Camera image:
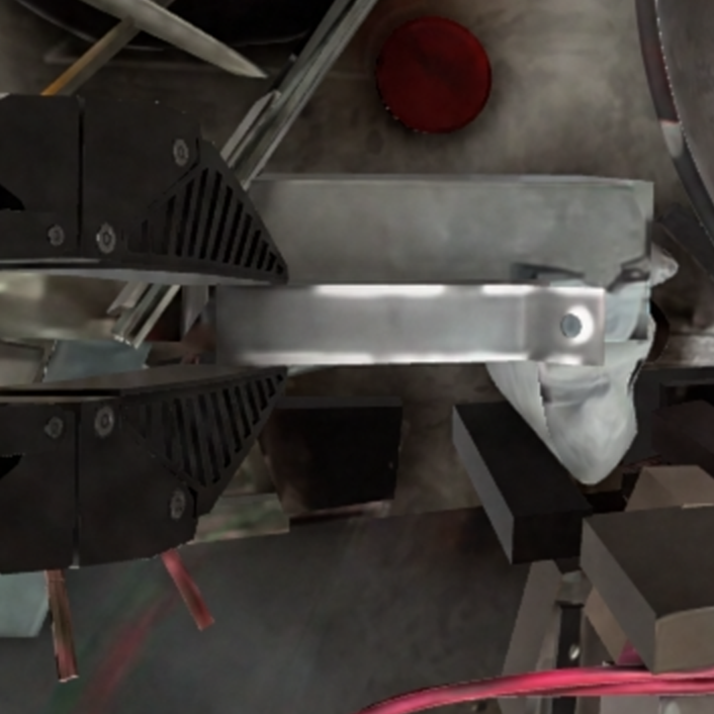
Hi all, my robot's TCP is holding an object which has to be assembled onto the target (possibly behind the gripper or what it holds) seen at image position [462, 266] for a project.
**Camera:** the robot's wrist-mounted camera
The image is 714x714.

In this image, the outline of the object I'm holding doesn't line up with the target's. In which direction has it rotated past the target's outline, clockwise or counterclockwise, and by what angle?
Clockwise, 2.1°.
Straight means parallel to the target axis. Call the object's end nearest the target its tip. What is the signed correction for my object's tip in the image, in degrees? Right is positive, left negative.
2.5°
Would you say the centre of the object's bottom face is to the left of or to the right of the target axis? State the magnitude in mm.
21.1 mm left
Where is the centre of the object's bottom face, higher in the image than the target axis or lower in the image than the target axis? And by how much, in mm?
10.7 mm lower
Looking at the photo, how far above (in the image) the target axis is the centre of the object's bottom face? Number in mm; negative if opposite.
-10.7
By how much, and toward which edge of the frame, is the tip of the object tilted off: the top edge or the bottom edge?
6.1° toward the bottom edge
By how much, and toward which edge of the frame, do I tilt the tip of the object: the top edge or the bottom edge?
6.1° toward the top edge
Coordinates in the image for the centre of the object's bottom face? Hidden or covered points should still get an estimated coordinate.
[398, 309]
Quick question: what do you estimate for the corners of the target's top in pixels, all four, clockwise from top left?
[239, 178], [654, 181], [650, 340], [247, 362]
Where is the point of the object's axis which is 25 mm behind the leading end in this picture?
[410, 316]
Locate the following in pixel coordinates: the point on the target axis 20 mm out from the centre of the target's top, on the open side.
[473, 275]
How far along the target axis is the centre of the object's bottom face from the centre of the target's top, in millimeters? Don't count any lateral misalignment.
Unclear when looking along the axis: about 0 to 20 mm. A look from the side would help.
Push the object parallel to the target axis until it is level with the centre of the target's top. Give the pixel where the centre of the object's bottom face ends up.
[394, 303]
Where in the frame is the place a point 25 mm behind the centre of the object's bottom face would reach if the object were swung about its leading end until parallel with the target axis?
[407, 326]
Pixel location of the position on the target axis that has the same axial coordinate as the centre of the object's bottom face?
[468, 271]
